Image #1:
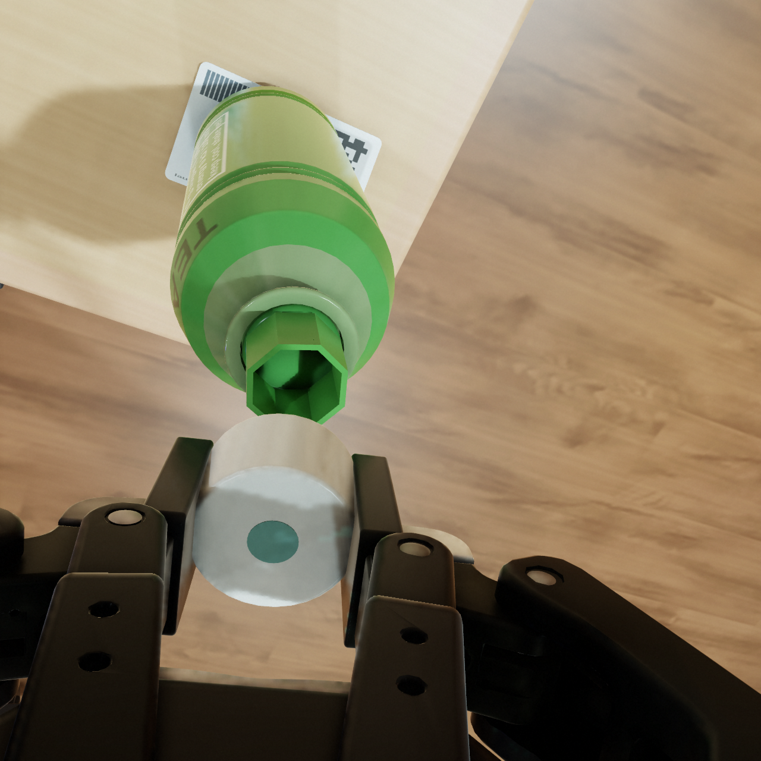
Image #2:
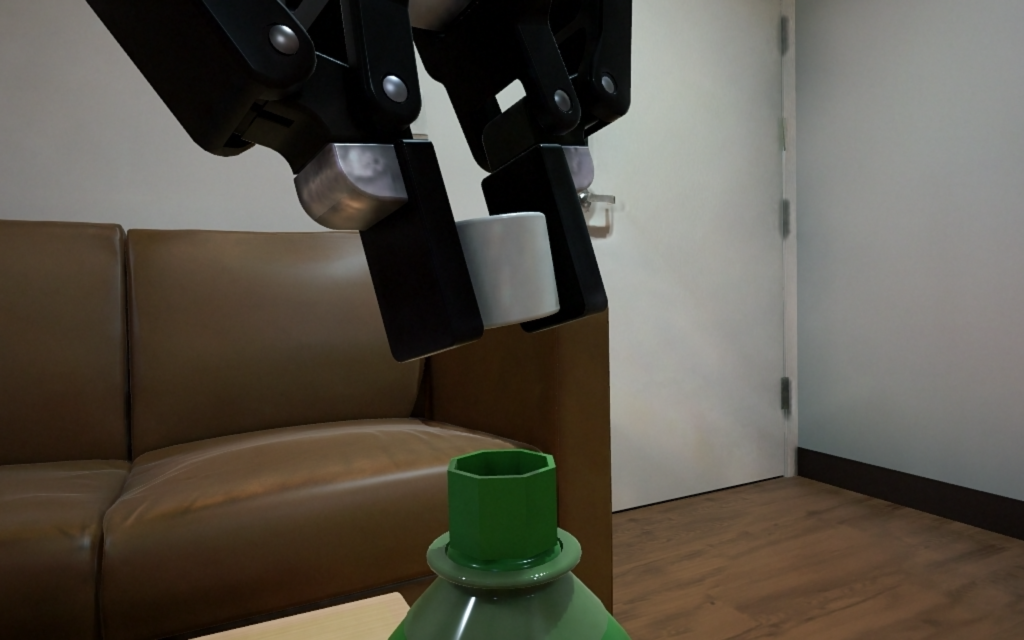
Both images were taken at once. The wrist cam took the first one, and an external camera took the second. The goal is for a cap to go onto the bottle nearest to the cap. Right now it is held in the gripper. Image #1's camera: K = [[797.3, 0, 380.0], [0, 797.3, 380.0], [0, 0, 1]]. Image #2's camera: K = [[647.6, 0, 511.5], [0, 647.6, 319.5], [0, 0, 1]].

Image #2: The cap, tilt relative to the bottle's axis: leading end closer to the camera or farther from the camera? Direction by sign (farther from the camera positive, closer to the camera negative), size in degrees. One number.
1
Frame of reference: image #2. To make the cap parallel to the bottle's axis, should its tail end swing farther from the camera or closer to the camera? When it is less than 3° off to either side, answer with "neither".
neither
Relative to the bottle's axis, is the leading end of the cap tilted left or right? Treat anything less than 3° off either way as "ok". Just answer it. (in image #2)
right
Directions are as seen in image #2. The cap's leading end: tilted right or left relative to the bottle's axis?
right
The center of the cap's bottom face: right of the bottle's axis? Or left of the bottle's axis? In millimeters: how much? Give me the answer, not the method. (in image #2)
2 mm left
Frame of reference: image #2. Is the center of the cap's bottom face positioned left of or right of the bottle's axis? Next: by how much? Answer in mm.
2 mm left
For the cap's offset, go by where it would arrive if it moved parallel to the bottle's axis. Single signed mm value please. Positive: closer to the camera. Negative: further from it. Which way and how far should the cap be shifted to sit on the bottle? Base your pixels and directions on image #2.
-5
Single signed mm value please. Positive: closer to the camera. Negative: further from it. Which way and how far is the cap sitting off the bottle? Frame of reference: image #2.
5
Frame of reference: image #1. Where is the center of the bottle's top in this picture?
[297, 388]
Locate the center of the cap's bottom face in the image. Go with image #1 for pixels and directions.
[280, 479]
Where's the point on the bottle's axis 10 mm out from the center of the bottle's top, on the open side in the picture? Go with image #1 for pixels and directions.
[300, 411]
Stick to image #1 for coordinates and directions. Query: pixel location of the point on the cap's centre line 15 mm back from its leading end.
[275, 523]
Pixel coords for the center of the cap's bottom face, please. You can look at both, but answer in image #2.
[489, 323]
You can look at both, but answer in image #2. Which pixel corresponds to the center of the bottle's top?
[501, 462]
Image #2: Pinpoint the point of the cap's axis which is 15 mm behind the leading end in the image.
[477, 251]
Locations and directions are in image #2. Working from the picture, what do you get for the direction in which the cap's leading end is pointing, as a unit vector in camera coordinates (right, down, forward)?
[0.16, 0.98, 0.07]
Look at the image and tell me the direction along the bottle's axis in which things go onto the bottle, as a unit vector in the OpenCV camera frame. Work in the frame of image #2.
[0.03, 1.00, 0.05]
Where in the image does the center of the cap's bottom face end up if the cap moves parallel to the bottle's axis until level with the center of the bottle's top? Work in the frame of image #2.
[493, 469]
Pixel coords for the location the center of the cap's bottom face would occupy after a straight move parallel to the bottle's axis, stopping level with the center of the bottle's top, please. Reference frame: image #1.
[274, 398]
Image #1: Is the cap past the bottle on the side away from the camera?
Yes
